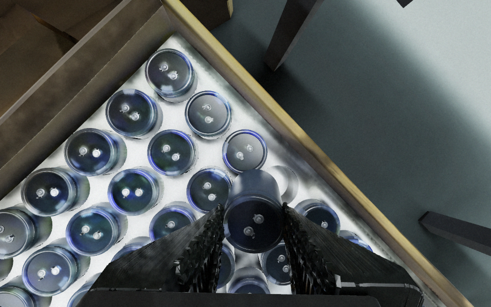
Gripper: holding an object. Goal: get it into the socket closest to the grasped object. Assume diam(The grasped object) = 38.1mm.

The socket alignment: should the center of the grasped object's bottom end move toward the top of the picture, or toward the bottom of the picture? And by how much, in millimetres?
Down, 1 mm
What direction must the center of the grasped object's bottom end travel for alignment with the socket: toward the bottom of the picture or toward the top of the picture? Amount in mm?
Down, 1 mm
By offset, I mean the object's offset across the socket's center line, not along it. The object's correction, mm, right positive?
25 mm
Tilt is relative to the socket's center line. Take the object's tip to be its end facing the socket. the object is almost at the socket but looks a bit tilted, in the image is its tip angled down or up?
its tip is angled up.
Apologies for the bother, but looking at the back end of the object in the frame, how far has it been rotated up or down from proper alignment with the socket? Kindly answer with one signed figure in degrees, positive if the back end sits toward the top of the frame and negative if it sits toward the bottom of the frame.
-13°
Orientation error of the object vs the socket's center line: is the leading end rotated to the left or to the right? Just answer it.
Right
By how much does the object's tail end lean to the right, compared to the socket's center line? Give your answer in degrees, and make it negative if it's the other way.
-8
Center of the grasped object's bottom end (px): [254, 191]
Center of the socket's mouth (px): [278, 186]
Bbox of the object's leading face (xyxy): [231, 168, 278, 212]
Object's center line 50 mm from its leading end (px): [253, 226]
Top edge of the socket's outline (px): [278, 165]
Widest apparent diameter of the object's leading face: 48 px
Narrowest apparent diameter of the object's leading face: 44 px
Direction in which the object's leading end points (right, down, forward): [0.06, -0.24, 0.97]
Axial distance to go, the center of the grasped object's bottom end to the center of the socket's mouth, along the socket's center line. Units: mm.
Hard to tell from this far: roughly 16 to 38 mm. A closer look would help.
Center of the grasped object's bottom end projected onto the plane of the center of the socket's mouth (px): [251, 185]
